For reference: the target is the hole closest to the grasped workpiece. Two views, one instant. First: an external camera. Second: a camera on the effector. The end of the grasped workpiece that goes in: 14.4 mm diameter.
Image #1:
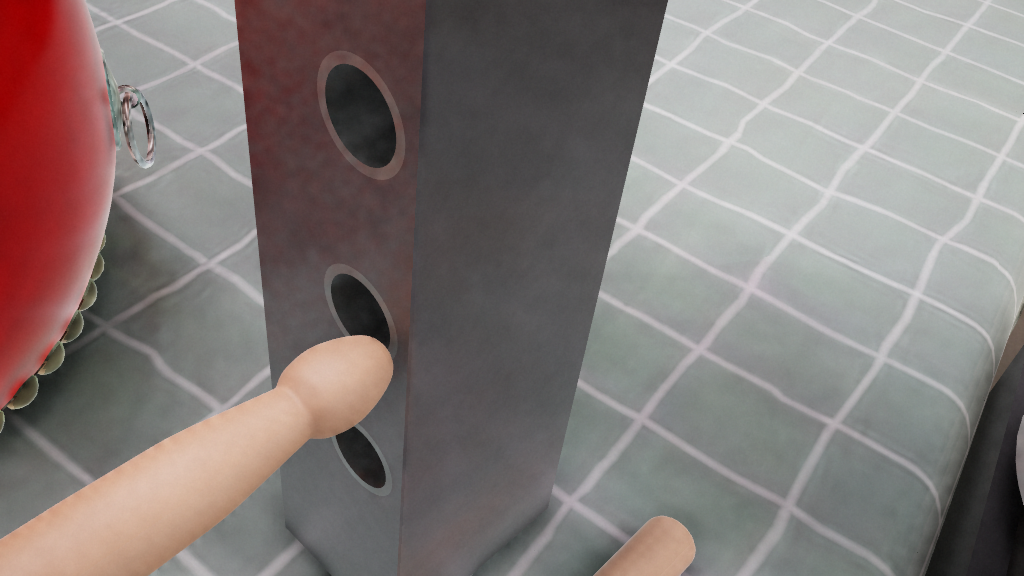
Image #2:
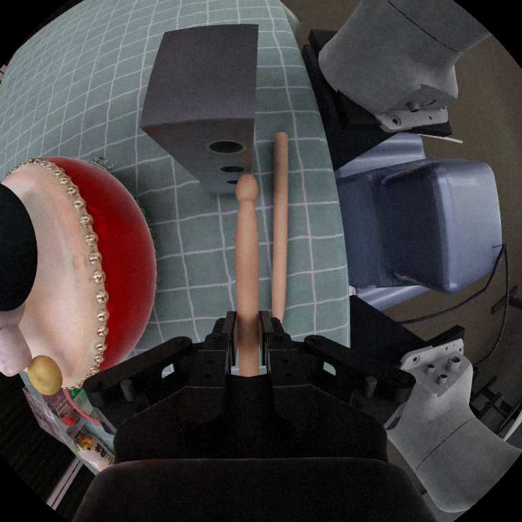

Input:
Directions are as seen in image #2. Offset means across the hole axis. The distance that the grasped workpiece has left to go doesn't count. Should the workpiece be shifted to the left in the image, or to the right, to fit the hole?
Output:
It should be shifted to the left.
